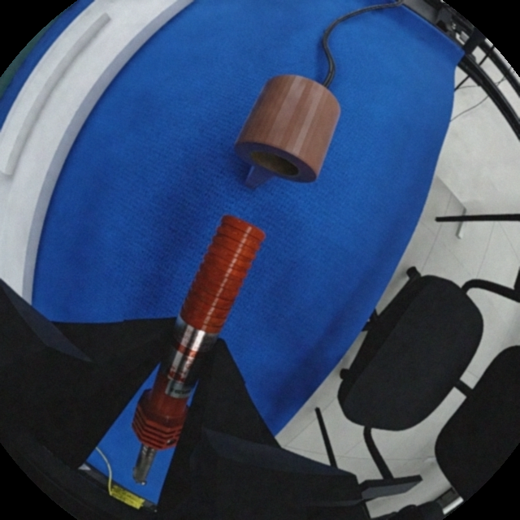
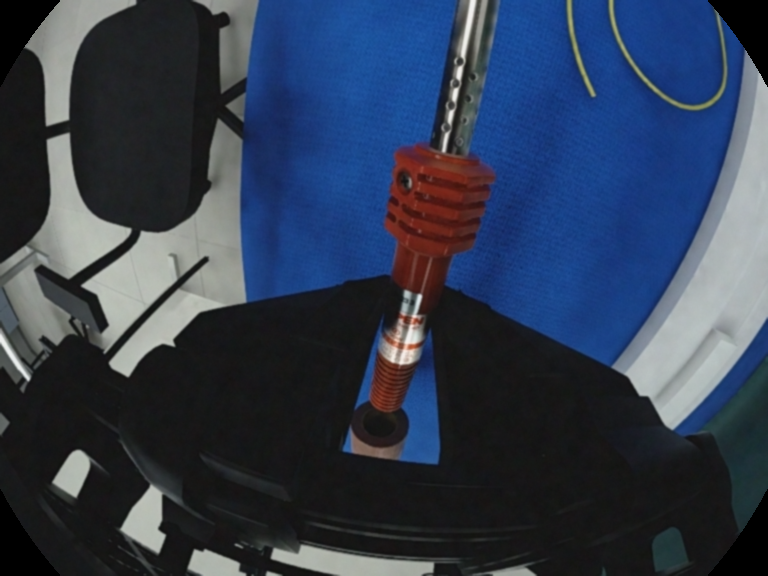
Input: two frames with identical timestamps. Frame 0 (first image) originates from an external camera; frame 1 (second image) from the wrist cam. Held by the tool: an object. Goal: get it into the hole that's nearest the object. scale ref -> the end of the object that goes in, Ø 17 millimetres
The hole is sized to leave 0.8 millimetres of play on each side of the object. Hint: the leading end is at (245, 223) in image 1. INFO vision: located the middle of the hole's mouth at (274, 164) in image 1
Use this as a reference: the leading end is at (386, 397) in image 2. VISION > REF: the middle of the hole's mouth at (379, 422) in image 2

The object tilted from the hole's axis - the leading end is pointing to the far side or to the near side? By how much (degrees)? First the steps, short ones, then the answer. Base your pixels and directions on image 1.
Leading end at (245, 223)
50 mm back along its center line: (190, 343)
If it were straight, that would be at (202, 342)
The difference has a component of 5.2 px to the near side
At about 1.32 px/mm, that's 5.2 / 1.32 = 3.9 mm
Its tail end leans asin(3.9 / 50) = 4° that way, so its leading end points to the far side
So: 4 deg to the far side
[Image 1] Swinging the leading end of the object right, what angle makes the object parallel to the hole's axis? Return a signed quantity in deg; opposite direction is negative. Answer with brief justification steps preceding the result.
Leading end at (245, 223)
50 mm back along its center line: (190, 343)
If it were straight, that would be at (202, 342)
The difference has a component of 10.5 px left
At about 2.52 px/mm, that's 10.5 / 2.52 = 4.2 mm
Its tail end leans asin(4.2 / 50) = 5° that way, so its leading end points right
So: -5
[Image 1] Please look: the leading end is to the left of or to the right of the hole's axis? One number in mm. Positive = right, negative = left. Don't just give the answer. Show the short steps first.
Leading end at (245, 223), hole at (274, 164)
Gap along the axis ≈ 24.2 mm
Pushed straight in, it lands at (269, 162)
Its miss has a component of 5.2 px left
Scale that way ≈ 2.77 px/mm
Offset = 5.2 / 2.77 = 1.9 mm
So: -1.9
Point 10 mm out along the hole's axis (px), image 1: (264, 188)
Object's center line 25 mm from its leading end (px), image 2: (394, 367)
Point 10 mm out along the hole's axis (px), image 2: (381, 412)
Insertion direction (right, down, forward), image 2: [-0.06, 0.83, 0.55]
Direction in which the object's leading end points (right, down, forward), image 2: [-0.13, 0.77, 0.62]
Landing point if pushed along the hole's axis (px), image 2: (383, 422)
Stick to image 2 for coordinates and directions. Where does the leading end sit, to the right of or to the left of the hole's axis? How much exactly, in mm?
1.9 mm right
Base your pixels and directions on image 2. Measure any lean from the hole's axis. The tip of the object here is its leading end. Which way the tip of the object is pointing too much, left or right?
It points too much to the left.
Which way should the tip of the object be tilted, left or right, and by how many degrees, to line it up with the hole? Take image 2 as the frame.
Right, 4 degrees
